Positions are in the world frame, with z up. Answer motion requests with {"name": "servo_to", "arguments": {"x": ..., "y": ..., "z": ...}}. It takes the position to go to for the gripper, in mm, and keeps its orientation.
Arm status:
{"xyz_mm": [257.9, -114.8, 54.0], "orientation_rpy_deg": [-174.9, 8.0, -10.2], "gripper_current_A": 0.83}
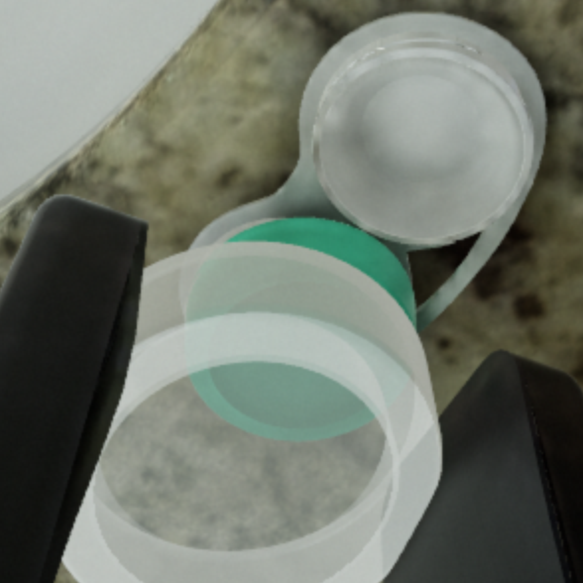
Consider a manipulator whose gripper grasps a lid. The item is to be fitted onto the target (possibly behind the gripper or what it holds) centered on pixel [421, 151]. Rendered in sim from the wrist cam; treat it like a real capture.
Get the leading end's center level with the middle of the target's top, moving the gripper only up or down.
{"name": "servo_to", "arguments": {"x": 257.9, "y": -114.8, "z": 17.1}}
